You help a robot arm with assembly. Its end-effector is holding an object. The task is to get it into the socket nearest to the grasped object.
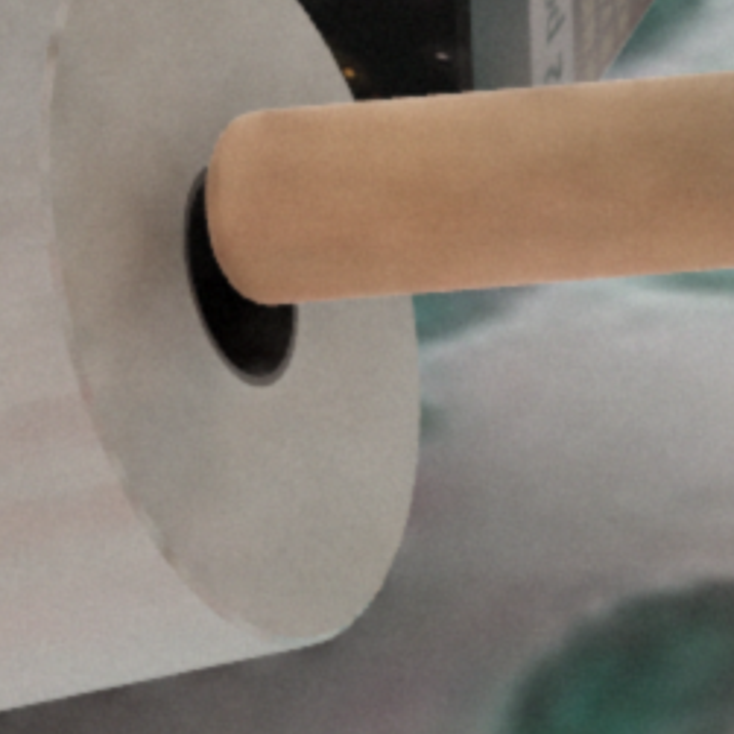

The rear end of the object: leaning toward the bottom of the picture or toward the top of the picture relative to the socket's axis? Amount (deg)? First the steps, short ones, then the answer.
Leading end at (211, 212)
30 mm back along its center line: (580, 181)
If it were straight, that would be at (546, 133)
The difference has a component of 54.3 px toward the bottom of the picture
At about 12.81 px/mm, that's 54.3 / 12.81 = 4.2 mm
Its rear end leans asin(4.2 / 30) = 8° that way, so its leading end points toward the top of the picture
=> 8° down

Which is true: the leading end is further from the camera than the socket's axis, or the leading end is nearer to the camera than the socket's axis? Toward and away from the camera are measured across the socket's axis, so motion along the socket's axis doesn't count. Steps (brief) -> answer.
Leading end at (211, 212), socket at (241, 274)
Gap along the axis ≈ 3.4 mm
Pushed straight in, it lands at (174, 221)
Its miss has a component of 53.0 px nearer to the camera
Scale that way ≈ 5.78 px/mm
Offset = 53.0 / 5.78 = 9.2 mm
=> nearer

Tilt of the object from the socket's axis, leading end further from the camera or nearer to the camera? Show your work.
If it were straight, the object would be seen about 63° from end-on
It's seen about 75° from end-on
Its rear end leans 75 - 63 = 12° further from the camera, so its leading end points nearer to the camera
=> nearer

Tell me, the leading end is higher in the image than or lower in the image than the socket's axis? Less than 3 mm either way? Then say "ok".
higher
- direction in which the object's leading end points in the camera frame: [-0.98, 0.08, 0.19]
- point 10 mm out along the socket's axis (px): (350, 249)
